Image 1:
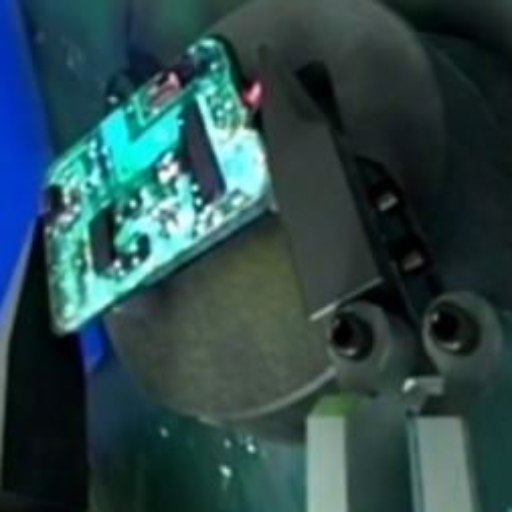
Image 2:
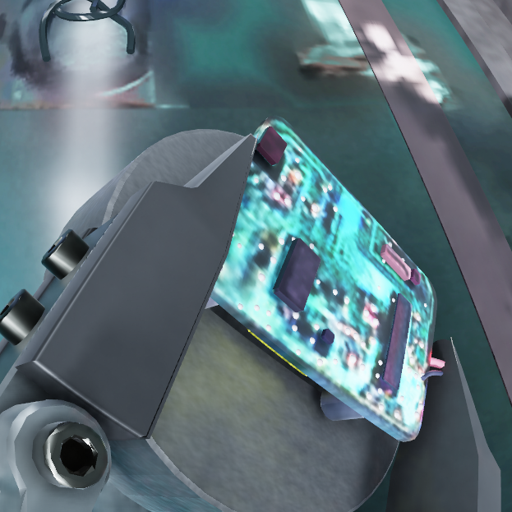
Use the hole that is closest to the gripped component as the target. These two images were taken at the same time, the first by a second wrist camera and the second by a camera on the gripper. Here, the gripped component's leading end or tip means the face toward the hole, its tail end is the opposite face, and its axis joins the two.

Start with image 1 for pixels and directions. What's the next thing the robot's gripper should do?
Swing the gripped component's tail end 4.1° up in the image and 5.7° away from the camera, pivoting on its leading end. Move the gripped component 12.1 mm up in the image and 1.9 mm away from the camera. Then guide it straight in.
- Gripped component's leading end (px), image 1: (205, 210)
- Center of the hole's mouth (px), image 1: (239, 168)
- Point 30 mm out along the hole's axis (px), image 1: (148, 114)
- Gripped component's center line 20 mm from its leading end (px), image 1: (143, 185)
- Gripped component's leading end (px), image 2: (276, 316)
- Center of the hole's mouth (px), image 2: (292, 313)
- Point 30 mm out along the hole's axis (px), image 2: (397, 267)
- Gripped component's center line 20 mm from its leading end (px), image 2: (349, 295)
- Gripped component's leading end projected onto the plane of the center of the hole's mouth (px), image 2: (259, 322)
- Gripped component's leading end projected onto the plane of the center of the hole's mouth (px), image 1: (220, 218)
